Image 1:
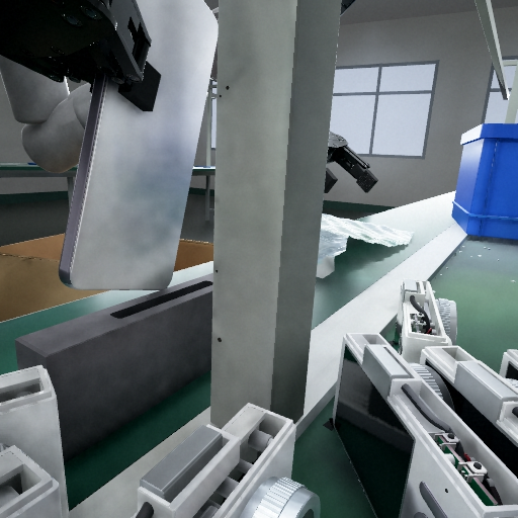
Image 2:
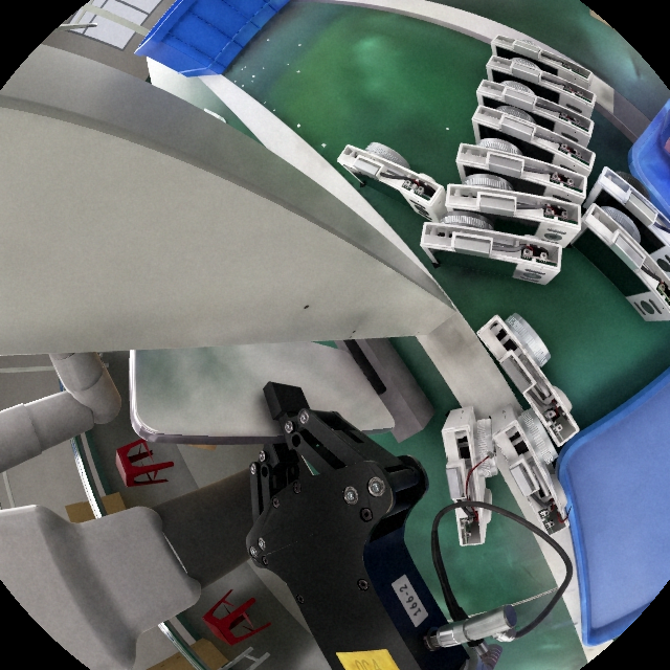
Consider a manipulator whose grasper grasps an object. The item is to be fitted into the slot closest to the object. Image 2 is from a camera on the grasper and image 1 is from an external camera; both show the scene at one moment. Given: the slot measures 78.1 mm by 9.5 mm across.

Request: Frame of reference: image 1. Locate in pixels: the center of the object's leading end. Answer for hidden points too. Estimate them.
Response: x=121, y=289
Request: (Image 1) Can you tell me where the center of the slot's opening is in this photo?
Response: x=169, y=296
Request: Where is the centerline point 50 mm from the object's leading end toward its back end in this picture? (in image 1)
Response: x=139, y=197
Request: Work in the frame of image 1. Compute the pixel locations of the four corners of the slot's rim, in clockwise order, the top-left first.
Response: x=108, y=314, x=206, y=280, x=216, y=283, x=119, y=319
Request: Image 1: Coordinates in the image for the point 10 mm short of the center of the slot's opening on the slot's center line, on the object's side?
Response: x=169, y=281
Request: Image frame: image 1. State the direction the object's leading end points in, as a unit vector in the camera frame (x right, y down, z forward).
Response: [-0.18, 0.98, -0.01]
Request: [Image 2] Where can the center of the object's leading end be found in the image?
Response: x=369, y=389
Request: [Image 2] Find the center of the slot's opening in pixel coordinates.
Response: x=357, y=353
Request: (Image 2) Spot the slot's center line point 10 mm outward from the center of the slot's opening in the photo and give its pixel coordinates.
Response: x=352, y=354
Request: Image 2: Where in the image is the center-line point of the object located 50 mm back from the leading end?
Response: x=326, y=385
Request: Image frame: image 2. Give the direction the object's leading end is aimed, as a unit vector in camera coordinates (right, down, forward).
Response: [0.65, 0.21, 0.73]
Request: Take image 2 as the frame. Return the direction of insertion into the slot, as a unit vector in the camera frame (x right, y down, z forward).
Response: [0.50, 0.00, 0.87]
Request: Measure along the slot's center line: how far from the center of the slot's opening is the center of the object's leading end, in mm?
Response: 12.1 mm
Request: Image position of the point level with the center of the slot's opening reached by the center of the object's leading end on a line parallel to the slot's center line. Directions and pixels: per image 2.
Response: x=375, y=387
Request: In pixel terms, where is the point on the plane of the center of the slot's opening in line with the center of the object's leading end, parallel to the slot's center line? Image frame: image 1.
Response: x=122, y=310
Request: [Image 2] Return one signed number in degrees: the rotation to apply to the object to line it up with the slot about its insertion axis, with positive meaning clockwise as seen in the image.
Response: 9
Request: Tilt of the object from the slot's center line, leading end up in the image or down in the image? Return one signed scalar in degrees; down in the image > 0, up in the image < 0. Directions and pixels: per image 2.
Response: 15
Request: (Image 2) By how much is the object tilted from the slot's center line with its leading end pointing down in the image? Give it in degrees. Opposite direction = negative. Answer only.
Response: 15
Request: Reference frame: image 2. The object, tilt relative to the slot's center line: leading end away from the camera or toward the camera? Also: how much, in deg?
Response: Toward, 8 degrees
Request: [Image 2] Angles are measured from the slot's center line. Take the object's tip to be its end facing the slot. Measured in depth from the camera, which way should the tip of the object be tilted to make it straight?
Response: Away from the camera
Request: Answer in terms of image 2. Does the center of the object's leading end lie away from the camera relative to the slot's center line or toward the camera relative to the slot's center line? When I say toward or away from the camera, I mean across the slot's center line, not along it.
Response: Toward
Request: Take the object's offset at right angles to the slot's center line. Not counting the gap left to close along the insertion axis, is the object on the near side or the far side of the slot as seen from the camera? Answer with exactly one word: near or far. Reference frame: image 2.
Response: near
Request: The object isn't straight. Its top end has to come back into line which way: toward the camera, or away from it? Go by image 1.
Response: toward
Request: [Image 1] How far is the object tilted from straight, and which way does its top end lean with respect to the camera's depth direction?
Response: 13 degrees, top end away from the camera
